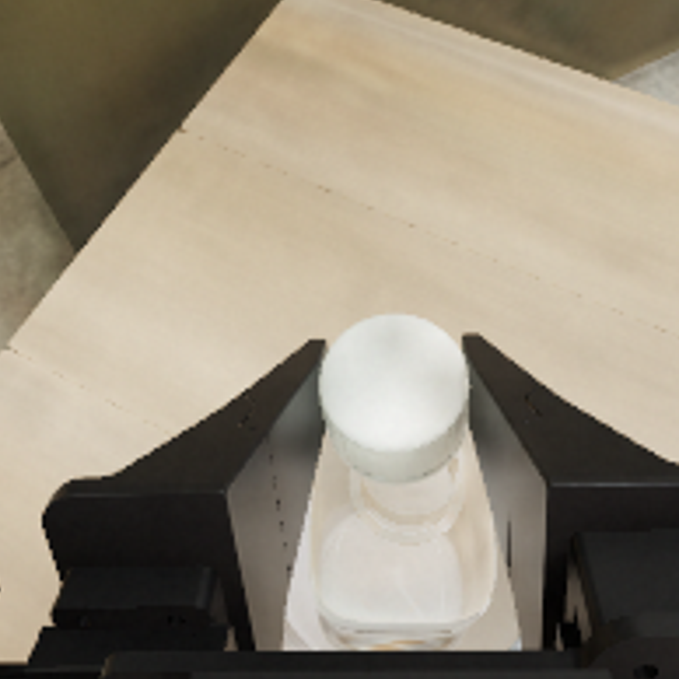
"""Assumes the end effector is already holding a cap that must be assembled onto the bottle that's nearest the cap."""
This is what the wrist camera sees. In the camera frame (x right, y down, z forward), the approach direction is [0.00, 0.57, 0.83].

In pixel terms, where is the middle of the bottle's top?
(410, 460)

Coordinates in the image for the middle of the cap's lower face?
(397, 415)

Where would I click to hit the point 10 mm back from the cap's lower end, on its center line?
(395, 396)

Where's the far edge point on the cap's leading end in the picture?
(407, 352)

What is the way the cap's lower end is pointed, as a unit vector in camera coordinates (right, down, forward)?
[0.08, 0.64, 0.76]

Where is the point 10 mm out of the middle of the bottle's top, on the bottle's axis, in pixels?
(413, 448)

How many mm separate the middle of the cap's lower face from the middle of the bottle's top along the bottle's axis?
Hard to tell from this far: probably 7 to 29 mm. A closer look would help.

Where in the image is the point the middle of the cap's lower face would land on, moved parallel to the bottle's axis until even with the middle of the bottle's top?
(395, 432)

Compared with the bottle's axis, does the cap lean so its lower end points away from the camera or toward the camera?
Toward

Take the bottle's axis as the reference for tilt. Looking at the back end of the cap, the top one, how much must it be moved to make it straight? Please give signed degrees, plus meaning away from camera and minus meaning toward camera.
-4.5°

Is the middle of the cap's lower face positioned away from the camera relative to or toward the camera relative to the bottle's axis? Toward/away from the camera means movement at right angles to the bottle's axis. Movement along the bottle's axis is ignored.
Away

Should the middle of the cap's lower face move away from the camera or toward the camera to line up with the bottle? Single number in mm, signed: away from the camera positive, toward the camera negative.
-6

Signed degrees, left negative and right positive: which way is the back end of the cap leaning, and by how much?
-5.5°

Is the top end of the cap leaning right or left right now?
Left
